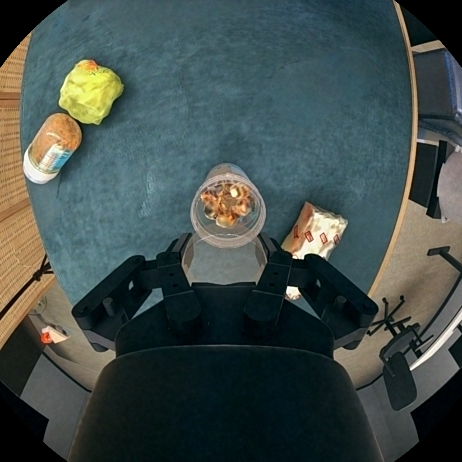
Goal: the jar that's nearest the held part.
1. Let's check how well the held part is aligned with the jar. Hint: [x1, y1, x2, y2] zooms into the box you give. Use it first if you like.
[130, 130, 330, 330]
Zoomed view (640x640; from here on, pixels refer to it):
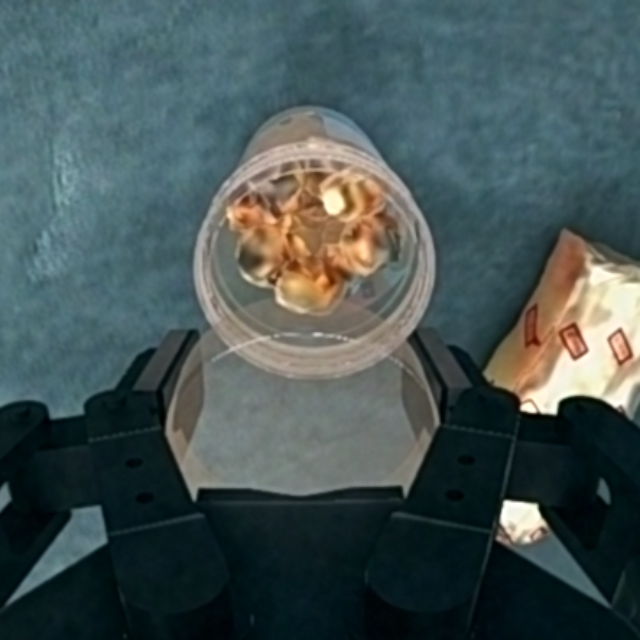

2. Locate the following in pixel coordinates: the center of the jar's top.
x=315, y=274

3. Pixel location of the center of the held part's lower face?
x=302, y=411

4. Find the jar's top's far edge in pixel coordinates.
x=317, y=380

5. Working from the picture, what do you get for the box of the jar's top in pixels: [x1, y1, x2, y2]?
[193, 152, 436, 380]

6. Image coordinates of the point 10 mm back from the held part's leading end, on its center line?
x=302, y=439

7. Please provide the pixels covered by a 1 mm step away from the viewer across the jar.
4.2

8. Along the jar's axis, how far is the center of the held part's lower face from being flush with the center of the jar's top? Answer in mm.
19 mm

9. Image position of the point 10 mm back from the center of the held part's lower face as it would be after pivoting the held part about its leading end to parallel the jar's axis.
x=302, y=439

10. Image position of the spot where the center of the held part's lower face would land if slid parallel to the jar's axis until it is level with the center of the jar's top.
x=302, y=368

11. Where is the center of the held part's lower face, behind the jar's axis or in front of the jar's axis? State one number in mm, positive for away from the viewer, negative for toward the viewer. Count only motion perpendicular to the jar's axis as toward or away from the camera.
+24

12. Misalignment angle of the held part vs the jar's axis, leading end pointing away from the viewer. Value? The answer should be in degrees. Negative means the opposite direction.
0

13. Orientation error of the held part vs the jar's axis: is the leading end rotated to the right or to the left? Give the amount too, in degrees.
0°

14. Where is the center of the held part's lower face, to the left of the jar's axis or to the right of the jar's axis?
left

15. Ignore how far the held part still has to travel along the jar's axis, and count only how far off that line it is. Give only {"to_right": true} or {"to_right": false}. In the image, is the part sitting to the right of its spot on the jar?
{"to_right": false}

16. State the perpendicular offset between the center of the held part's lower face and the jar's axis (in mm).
24
